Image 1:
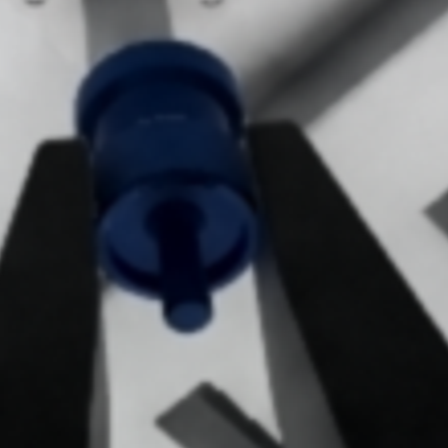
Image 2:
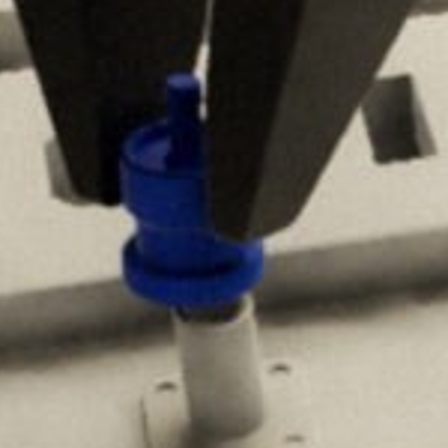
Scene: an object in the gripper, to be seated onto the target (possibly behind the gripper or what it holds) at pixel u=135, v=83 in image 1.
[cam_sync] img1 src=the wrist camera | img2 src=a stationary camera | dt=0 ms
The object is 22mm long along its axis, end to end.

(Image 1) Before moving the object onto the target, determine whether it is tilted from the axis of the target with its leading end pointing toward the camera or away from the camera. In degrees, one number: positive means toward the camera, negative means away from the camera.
7
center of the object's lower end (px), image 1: [157, 104]
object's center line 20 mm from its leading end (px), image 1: [185, 294]
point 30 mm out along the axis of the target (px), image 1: [169, 339]
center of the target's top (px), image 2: [212, 304]
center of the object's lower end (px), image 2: [194, 274]
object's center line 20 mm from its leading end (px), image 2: [183, 99]
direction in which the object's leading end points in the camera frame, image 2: [-0.03, 0.89, 0.46]
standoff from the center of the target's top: 3.4 mm
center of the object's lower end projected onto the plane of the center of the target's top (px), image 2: [198, 300]
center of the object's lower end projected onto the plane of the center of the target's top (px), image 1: [153, 81]
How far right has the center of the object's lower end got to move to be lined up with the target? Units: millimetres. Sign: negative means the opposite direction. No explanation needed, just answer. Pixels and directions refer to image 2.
1.4
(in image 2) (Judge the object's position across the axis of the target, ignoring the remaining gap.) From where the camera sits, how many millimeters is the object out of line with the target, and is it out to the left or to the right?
1.4 mm, to the left
